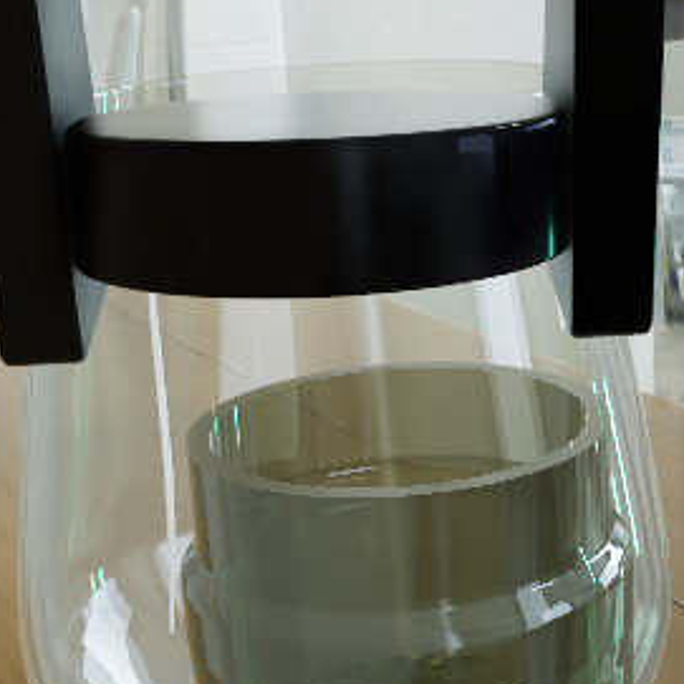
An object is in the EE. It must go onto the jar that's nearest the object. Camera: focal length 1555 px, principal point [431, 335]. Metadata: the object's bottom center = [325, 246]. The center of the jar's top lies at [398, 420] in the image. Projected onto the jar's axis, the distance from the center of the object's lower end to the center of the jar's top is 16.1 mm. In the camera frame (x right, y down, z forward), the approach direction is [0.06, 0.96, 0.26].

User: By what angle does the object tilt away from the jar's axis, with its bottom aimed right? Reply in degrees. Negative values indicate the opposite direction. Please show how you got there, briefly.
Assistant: Bottom at [325, 246]
10 mm back along its center line: [320, 134]
If it were straight, that would be at [317, 135]
The difference has a component of 2.9 px right
At about 11.4 px/mm, that's 2.9 / 11.4 = 0.3 mm
Its rear end leans asin(0.3 / 10) = 2° that way, so its bottom points left
=> -2
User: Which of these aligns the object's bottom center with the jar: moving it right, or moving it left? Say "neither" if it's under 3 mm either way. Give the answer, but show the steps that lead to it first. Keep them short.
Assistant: Bottom at [325, 246], jar at [398, 420]
Gap along the axis ≈ 16.1 mm
Pushed straight on, it lands at [339, 417]
Its miss has a component of 58.7 px left
Scale that way ≈ 10.94 px/mm
Offset = 58.7 / 10.94 = 5.4 mm
=> right
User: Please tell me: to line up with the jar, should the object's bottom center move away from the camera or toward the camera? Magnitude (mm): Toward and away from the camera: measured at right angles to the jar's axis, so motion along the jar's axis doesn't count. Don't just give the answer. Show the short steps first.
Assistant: Bottom at [325, 246], jar at [398, 420]
Gap along the axis ≈ 16.1 mm
Pushed straight on, it lands at [339, 417]
Its miss has a component of 7.5 px away from the camera
Scale that way ≈ 3.36 px/mm
Offset = 7.5 / 3.36 = 2.2 mm
=> 2.2 mm toward
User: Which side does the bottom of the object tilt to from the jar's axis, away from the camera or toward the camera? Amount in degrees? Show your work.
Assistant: Bottom at [325, 246]
10 mm back along its center line: [320, 134]
If it were straight, that would be at [317, 135]
The difference has a component of 0.3 px away from the camera
At about 1.48 px/mm, that's 0.3 / 1.48 = 0.2 mm
Its rear end leans asin(0.2 / 10) = 1° that way, so its bottom points toward the camera
=> 1° toward
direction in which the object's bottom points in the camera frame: [0.03, 0.97, 0.24]
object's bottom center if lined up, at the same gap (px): [386, 247]
